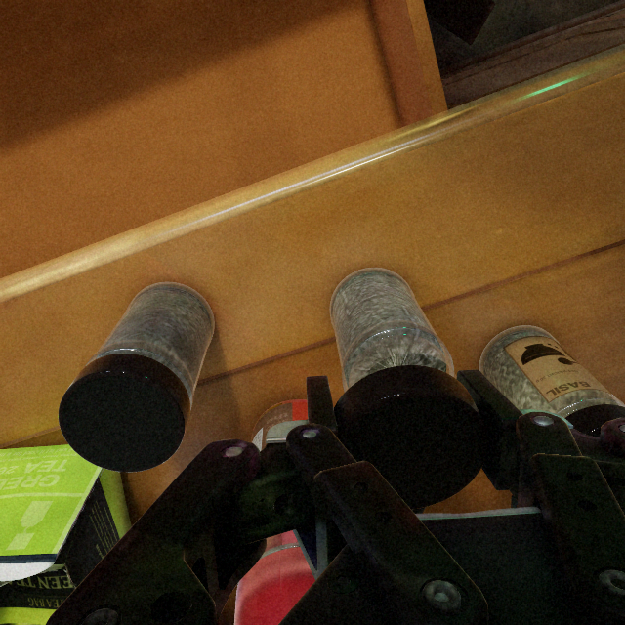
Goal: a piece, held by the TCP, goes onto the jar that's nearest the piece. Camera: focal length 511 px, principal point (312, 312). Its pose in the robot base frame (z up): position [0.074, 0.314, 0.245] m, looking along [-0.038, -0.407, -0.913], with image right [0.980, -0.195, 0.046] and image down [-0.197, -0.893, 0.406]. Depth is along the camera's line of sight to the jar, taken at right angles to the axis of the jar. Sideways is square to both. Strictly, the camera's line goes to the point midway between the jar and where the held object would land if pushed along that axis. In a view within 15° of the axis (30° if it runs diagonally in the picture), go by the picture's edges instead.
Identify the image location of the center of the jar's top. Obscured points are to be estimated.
(399, 379)
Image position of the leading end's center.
(401, 425)
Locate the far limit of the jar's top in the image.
(414, 422)
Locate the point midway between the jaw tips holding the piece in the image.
(390, 398)
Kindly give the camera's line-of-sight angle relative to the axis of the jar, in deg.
34 deg
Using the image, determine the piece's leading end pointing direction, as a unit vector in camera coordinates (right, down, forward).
[-0.05, -0.47, 0.88]
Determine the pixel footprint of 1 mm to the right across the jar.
2.6
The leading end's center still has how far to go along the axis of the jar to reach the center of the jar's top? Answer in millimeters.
44.0 mm
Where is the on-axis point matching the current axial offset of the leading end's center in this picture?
(427, 453)
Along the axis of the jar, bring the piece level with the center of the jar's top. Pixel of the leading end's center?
(378, 356)
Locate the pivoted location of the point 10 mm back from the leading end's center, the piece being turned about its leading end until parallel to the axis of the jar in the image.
(409, 447)
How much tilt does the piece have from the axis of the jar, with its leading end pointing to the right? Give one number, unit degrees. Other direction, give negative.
1
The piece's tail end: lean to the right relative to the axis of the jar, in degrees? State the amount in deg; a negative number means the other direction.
-1
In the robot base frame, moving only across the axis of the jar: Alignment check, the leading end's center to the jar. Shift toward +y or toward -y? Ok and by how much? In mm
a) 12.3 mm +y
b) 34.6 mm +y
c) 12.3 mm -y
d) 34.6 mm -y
c
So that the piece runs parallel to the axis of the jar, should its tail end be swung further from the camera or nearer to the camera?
Nearer
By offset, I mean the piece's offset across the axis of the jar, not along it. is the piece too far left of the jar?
yes
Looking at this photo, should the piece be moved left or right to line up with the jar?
It should be moved right.
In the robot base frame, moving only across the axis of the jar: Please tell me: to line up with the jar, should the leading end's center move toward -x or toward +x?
+x
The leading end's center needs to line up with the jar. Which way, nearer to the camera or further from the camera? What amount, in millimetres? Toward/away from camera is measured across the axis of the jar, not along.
Further, 13.2 mm
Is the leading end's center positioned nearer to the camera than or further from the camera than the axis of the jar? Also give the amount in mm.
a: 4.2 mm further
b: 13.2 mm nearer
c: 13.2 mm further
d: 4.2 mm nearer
b
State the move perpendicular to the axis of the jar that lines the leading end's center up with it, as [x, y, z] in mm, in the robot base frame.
[6.5, -12.3, 0.0]
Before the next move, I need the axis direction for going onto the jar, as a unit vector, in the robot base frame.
[0.00, 0.00, -1.00]
